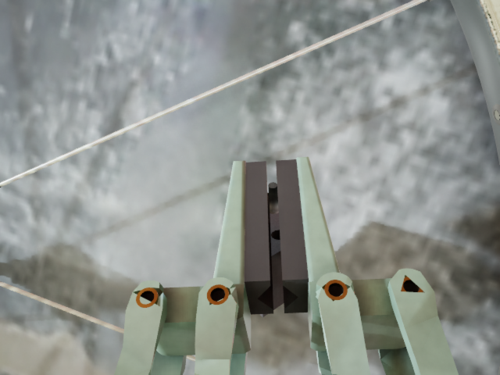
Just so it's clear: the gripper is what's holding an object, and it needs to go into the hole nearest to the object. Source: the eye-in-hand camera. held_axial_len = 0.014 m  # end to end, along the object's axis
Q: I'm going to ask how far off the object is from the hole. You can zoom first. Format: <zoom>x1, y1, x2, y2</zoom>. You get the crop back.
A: <zoom>220, 150, 320, 250</zoom>
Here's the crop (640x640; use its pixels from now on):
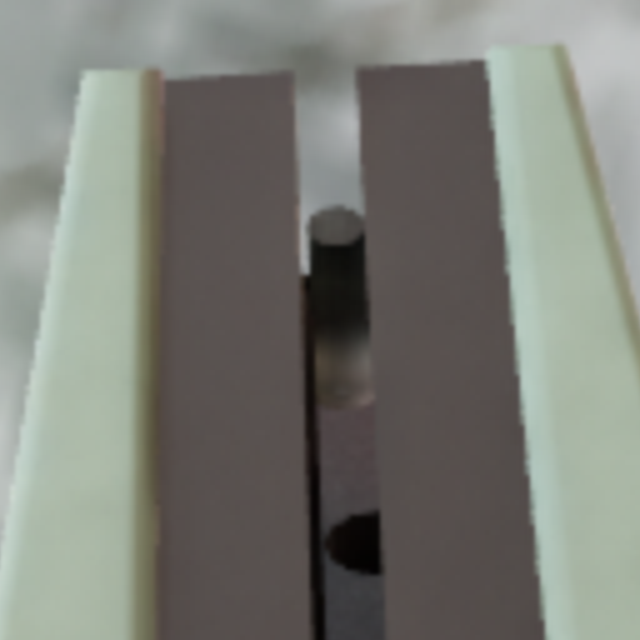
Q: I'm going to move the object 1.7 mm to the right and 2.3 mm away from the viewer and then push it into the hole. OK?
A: No. That move goes the wrong way. Swing the object's rear end 13° away from the viewer, pivoting on its leading end. Shift the object 1.7 mm to the right and 2.3 mm toward the viewer. Then guide it straight in.
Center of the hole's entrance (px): (378, 542)
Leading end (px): (344, 384)
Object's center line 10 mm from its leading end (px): (338, 268)
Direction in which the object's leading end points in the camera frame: [0.08, 0.74, 0.67]
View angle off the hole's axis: 54°
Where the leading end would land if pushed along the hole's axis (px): (350, 523)
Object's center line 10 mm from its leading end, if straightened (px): (337, 247)
